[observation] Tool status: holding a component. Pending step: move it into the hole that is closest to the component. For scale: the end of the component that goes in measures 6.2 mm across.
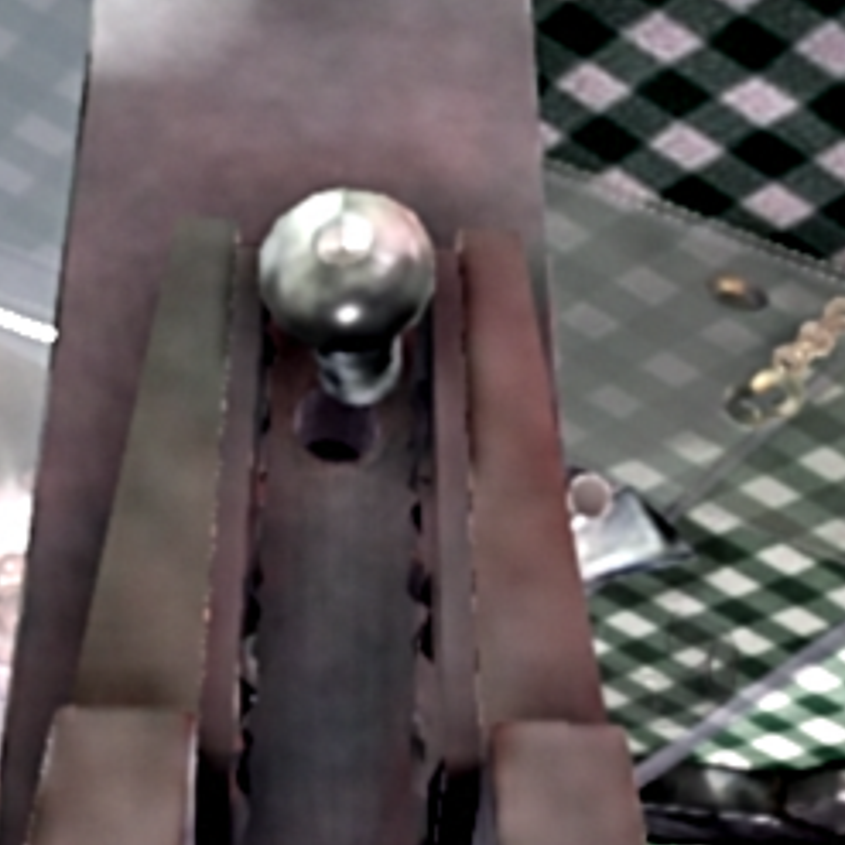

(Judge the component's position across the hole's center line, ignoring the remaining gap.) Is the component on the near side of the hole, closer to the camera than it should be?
Yes

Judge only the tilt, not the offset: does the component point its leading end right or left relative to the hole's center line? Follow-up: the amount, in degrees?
right, 10 deg

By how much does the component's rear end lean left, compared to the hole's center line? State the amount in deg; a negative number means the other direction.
10

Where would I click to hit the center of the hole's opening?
(337, 422)

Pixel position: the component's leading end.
(360, 366)

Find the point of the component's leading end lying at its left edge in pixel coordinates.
(318, 362)

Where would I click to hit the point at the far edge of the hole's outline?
(344, 383)

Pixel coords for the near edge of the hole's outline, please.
(330, 463)

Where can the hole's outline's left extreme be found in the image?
(294, 414)

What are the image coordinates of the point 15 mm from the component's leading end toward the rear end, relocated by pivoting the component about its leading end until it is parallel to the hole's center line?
(381, 254)

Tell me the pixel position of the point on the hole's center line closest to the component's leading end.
(355, 326)

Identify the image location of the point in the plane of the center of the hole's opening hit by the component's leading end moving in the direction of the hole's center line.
(342, 461)
